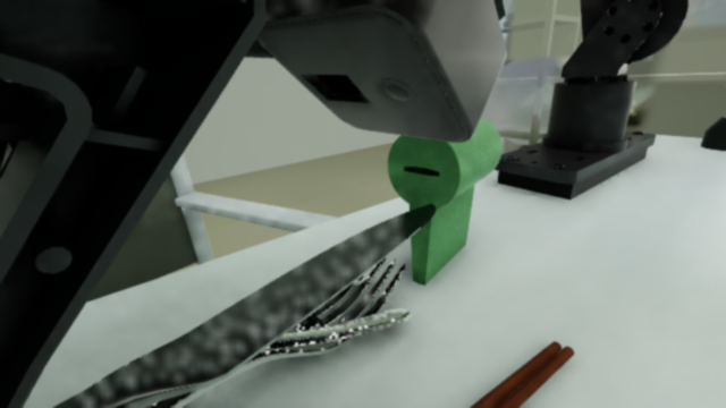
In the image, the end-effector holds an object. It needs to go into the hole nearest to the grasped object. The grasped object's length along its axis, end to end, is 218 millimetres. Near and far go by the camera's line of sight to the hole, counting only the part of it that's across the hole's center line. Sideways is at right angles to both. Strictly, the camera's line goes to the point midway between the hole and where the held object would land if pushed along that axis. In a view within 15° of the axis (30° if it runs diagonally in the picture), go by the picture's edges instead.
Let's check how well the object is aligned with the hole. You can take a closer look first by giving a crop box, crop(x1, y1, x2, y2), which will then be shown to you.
crop(350, 80, 560, 290)
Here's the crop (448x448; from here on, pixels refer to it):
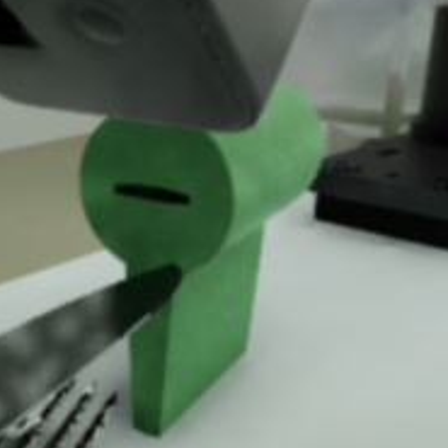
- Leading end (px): [177, 265]
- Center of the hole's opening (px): [150, 193]
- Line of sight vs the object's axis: 36 degrees
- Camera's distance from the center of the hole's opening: 14.6 cm
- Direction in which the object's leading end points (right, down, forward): [0.65, -0.32, 0.69]
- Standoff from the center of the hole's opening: 10.3 mm
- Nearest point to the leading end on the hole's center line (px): [123, 206]
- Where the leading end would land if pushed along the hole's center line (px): [201, 249]
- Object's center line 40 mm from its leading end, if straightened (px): [50, 350]
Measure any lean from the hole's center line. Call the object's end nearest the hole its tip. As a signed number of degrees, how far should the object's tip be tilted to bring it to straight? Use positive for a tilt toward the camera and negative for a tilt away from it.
-2°
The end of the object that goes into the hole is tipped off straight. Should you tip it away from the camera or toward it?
away
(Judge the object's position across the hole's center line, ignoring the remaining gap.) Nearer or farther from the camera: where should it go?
farther
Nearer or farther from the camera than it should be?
nearer
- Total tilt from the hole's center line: 2 degrees
